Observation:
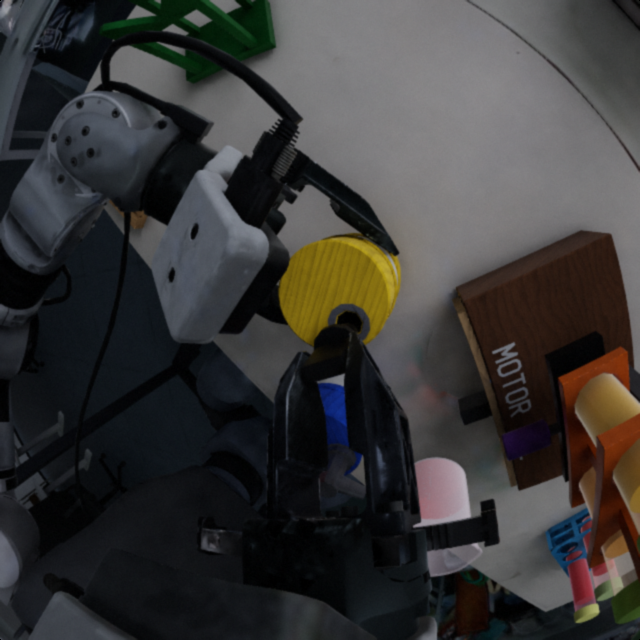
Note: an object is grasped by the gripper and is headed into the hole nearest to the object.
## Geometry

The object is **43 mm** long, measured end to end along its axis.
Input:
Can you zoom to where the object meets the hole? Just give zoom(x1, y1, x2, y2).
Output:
zoom(300, 280, 400, 380)
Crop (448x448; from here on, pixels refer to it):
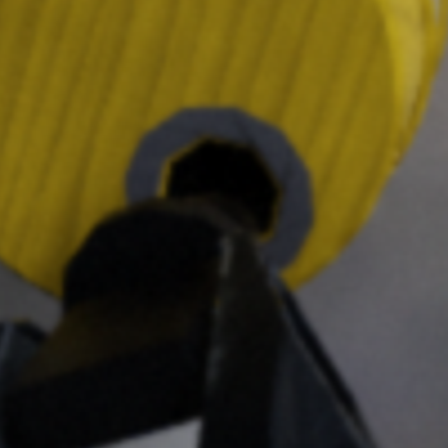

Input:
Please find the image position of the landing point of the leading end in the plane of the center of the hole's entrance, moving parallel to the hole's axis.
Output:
(219, 229)

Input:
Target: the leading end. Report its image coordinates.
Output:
(217, 233)

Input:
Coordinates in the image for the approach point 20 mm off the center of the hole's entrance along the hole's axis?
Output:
(173, 260)

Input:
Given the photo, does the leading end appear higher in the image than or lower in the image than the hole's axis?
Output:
lower

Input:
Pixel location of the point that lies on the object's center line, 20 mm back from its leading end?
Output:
(173, 302)

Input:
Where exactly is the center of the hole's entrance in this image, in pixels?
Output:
(218, 199)

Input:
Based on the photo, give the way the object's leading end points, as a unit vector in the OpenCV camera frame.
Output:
[0.31, -0.32, 0.90]

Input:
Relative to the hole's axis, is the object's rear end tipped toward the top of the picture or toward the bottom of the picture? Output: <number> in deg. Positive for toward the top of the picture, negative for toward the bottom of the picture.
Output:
-1.2
